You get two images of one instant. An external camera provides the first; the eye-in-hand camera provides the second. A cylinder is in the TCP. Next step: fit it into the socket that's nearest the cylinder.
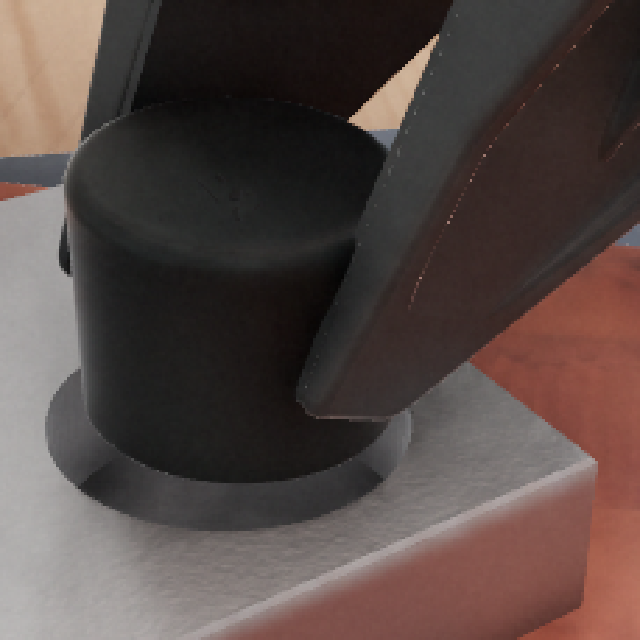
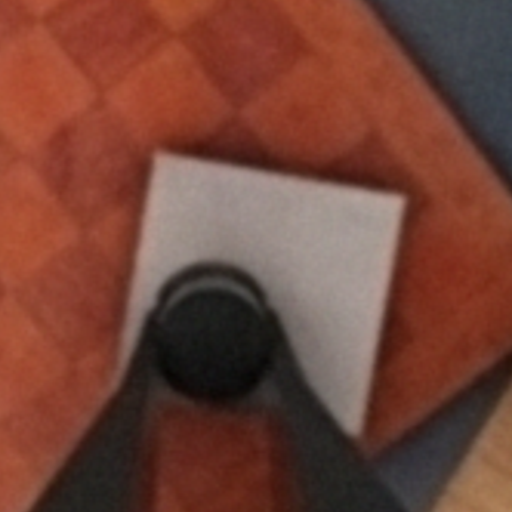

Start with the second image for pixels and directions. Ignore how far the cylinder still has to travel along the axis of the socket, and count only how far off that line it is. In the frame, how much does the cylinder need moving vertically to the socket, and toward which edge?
1.9 mm, toward the top edge
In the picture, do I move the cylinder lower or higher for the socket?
Move it higher in the picture.
